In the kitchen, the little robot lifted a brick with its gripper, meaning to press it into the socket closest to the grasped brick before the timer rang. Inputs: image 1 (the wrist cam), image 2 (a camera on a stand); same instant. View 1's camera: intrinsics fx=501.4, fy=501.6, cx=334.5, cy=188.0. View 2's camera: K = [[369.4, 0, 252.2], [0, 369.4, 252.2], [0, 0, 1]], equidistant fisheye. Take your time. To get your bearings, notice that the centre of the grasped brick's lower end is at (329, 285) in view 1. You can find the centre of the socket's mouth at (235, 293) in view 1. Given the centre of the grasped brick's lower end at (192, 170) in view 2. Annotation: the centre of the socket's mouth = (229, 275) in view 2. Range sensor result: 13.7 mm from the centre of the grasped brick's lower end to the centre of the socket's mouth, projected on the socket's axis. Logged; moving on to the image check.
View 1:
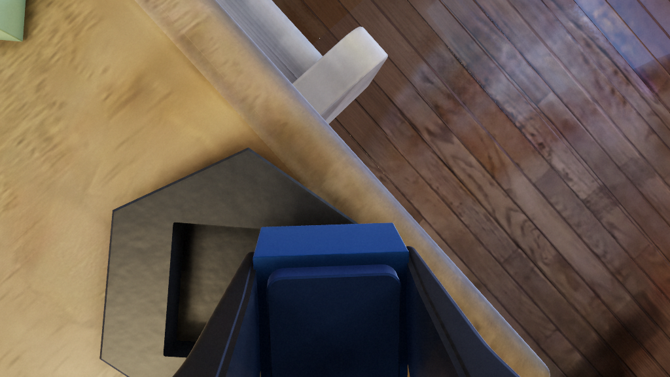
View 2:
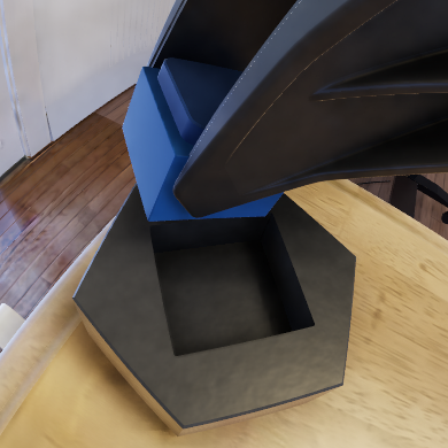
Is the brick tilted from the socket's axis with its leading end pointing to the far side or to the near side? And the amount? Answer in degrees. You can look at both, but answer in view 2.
near side, 7°
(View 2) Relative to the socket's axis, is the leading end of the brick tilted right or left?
left
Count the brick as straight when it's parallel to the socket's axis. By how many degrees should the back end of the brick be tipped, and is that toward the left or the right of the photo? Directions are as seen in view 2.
13°, toward the left.
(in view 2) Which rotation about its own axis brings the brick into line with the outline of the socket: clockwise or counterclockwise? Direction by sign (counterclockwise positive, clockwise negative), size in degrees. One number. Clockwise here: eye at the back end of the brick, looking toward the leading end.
-7
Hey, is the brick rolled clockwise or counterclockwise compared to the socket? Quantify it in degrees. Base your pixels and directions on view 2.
counterclockwise, 7°
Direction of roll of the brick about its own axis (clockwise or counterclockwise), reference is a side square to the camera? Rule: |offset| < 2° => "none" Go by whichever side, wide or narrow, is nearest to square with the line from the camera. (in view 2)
counterclockwise
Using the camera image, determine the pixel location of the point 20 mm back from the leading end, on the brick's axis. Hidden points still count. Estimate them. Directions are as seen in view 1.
(334, 326)
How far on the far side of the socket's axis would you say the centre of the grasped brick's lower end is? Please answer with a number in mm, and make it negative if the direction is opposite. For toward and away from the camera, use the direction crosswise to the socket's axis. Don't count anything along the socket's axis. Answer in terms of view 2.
19.6
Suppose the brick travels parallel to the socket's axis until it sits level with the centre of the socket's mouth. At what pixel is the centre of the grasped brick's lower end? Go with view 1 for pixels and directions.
(326, 276)
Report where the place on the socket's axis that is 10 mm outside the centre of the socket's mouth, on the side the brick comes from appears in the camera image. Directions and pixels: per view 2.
(237, 254)
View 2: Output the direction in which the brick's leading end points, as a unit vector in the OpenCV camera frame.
[-0.45, 0.56, 0.70]
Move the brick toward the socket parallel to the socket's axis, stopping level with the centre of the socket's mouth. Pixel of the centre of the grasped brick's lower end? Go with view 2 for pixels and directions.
(186, 203)
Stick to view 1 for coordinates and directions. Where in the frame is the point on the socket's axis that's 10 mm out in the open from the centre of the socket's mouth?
(230, 301)
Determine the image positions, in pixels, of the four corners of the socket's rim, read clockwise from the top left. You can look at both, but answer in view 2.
(149, 225), (272, 212), (315, 326), (174, 356)
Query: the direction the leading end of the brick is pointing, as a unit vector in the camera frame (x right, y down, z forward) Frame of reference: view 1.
[-0.06, -0.24, 0.97]
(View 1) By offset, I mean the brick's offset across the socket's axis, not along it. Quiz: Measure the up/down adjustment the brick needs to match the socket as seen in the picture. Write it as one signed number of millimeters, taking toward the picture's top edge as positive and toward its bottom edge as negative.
-4.5 mm
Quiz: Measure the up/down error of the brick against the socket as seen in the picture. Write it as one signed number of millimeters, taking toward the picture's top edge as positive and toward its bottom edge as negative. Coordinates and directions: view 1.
+4.5 mm
